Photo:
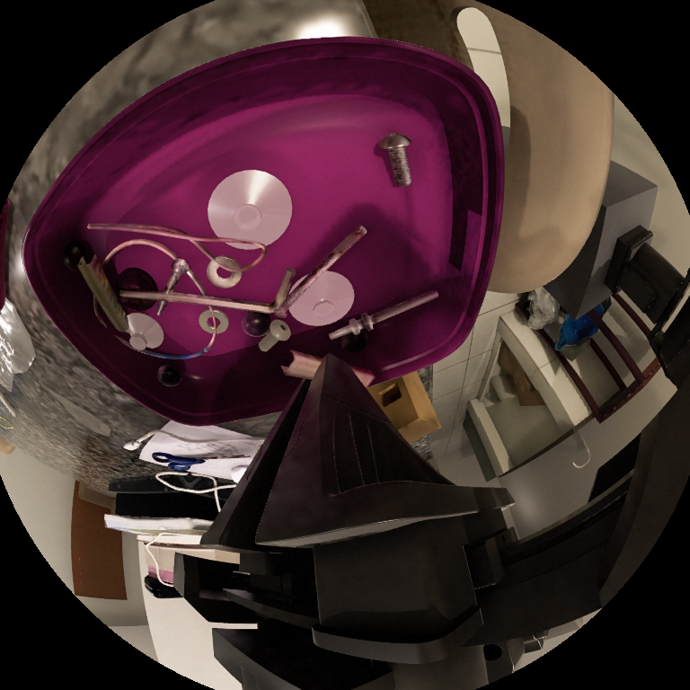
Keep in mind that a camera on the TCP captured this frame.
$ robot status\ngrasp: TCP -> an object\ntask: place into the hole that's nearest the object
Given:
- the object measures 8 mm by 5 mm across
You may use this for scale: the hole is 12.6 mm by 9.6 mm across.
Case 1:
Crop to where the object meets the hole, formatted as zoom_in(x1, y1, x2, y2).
zoom_in(340, 340, 440, 440)
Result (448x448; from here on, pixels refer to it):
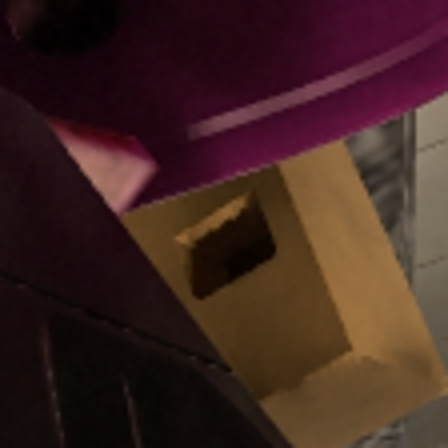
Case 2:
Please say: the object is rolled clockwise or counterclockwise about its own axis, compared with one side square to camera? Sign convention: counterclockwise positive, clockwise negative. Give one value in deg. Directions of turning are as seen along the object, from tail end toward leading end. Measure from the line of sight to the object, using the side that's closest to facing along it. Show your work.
Across its leading end, its midline runs from [104, 207] to [147, 152]
Square to the camera, that would run from [118, 216] to [133, 143]
So it's rolled about 33° clockwise
Answer: -33
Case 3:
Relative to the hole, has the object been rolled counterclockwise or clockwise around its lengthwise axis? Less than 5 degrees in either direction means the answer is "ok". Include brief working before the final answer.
Across its leading end, its midline runs from [104, 207] to [147, 152]
Matched to the hole, that would run from [99, 199] to [152, 160]
So it's rolled about 16° counterclockwise
Answer: counterclockwise
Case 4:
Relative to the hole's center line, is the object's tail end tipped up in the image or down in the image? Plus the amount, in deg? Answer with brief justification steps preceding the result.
Leading end at [125, 180]
10 mm back along its center line: [65, 167]
If it were straight, that would be at [67, 150]
The difference has a component of 16.1 px down in the image
At about 9.9 px/mm, that's 16.1 / 9.9 = 1.6 mm
Its tail end leans asin(1.6 / 10) = 9° that way, so its leading end points up in the image
Answer: down, 9 degrees
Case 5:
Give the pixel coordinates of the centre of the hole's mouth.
[224, 246]
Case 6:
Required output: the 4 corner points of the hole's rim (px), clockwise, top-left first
[173, 238], [253, 187], [279, 253], [195, 304]
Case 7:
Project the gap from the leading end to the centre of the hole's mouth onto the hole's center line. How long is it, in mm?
21.8 mm
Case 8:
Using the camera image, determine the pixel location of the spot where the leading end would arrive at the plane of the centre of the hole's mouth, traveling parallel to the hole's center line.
[231, 232]
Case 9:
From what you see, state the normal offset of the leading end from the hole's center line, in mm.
1.8 mm
